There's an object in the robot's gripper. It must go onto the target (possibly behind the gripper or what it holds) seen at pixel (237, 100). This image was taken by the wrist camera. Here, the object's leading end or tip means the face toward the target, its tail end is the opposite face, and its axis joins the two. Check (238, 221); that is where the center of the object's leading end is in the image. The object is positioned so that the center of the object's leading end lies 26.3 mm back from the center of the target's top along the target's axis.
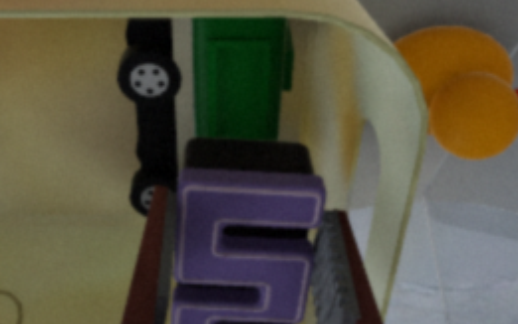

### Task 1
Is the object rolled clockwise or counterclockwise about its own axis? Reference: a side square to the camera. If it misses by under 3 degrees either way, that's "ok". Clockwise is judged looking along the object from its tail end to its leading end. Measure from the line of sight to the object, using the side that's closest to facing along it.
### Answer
clockwise

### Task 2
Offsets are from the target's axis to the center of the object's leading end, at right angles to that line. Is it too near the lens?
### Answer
No

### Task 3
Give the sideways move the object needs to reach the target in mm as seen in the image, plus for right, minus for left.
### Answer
+1.7 mm

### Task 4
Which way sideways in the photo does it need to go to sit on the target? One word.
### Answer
right

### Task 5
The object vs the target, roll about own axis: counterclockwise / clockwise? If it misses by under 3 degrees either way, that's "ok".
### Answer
clockwise

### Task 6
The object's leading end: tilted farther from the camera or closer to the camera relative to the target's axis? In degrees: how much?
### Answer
7 degrees farther

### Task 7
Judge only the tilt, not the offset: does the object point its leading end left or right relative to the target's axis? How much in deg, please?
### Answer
1 degree left

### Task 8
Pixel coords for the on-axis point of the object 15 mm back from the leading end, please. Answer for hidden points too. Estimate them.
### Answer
(240, 250)

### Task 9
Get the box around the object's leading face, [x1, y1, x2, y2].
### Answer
[178, 133, 306, 296]

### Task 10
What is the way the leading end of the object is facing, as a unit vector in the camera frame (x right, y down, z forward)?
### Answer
[-0.02, -0.52, 0.85]

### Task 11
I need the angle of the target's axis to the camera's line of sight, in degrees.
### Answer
34

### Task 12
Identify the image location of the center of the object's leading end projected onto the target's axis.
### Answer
(240, 150)

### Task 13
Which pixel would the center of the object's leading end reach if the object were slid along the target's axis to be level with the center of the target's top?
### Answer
(236, 169)
